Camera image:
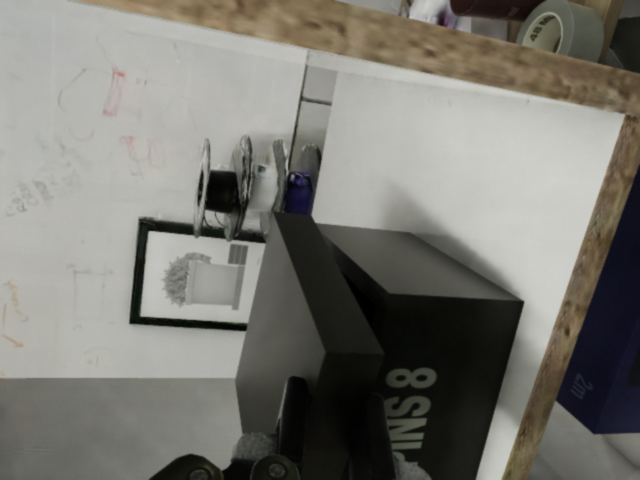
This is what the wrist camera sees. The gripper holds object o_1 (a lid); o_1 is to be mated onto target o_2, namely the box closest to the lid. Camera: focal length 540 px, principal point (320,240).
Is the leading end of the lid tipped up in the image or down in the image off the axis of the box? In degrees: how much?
down, 1°
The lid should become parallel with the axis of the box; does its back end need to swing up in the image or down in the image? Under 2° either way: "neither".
neither
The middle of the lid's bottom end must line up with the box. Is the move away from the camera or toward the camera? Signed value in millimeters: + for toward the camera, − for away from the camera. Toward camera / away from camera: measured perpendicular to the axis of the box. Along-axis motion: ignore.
-13.3
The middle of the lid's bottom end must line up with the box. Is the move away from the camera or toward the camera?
away
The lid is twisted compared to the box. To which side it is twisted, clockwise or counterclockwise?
Clockwise
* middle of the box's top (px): (322,355)
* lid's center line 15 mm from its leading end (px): (276,371)
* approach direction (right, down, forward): [0.94, 0.08, 0.32]
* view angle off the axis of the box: 70°
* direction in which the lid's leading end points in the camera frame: [0.94, 0.10, 0.32]
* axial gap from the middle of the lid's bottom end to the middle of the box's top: 10.0 mm
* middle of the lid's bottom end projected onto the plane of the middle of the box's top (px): (333,372)
